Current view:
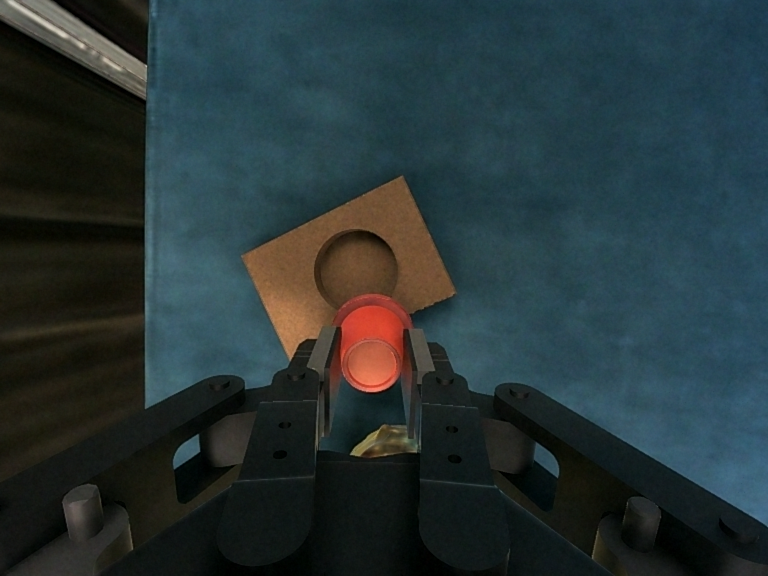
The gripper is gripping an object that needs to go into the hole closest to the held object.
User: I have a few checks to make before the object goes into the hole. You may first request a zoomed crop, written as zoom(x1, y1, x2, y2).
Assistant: zoom(150, 160, 530, 540)
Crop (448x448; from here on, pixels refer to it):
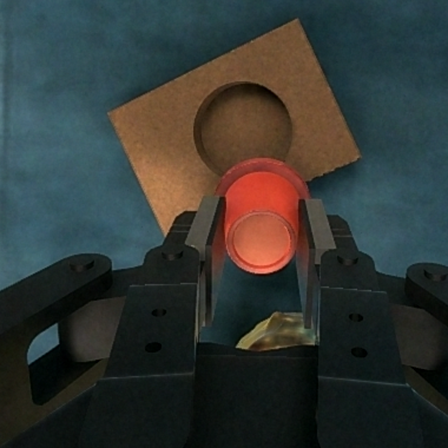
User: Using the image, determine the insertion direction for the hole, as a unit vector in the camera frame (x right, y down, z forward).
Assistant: [0.12, -0.07, 0.99]
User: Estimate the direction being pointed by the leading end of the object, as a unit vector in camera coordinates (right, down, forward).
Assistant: [-0.02, -0.25, 0.97]
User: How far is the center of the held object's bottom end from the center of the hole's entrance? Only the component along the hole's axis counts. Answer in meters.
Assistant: Hard to tell when looking along the axis: roughly 0.0000 to 0.0160 m. A look from the side would settle it.
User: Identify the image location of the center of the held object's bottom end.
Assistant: (262, 204)
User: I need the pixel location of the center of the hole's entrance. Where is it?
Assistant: (242, 132)
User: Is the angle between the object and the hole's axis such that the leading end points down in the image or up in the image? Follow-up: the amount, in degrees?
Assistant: 11 degrees up
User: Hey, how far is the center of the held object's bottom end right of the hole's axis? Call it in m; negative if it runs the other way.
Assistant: 0.0080
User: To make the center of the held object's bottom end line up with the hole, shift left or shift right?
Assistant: Left
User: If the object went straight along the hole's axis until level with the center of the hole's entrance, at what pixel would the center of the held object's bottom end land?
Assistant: (264, 201)
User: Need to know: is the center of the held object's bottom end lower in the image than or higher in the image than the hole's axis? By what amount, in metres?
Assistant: 0.0244 m lower
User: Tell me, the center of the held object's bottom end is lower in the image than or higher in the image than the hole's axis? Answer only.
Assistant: Lower
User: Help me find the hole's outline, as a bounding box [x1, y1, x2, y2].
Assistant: [193, 81, 292, 182]
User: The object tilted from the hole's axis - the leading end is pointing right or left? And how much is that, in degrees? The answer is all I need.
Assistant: 8 degrees left
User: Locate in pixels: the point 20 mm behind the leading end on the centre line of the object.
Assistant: (261, 227)
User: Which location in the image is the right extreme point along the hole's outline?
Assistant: (292, 132)
